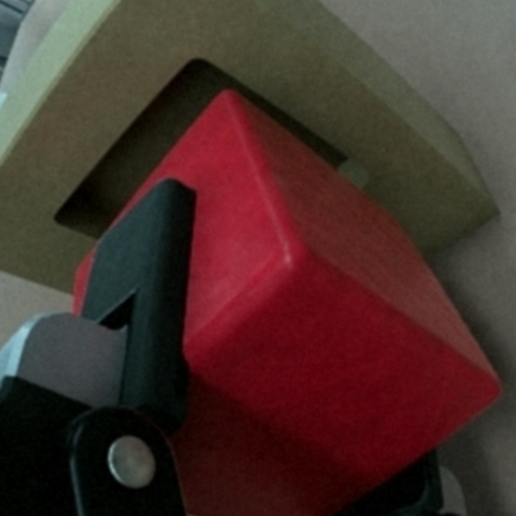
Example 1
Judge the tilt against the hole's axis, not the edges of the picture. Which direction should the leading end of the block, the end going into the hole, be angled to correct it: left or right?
right
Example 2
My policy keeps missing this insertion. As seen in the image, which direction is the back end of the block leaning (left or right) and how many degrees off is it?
Right, 4 degrees
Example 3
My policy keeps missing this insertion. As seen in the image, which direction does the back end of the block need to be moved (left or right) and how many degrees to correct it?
Left, 4 degrees
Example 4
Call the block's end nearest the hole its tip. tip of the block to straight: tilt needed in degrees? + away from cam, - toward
-16°
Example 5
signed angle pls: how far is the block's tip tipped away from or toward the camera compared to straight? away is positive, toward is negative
+16°
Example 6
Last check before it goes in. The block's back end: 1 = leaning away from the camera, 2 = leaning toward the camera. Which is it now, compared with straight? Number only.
2
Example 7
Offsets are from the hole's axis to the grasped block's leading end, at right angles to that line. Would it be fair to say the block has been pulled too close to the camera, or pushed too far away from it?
pushed
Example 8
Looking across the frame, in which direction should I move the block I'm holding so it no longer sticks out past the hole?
To the left.
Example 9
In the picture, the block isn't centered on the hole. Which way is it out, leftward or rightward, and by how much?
Rightward, 4.1 mm
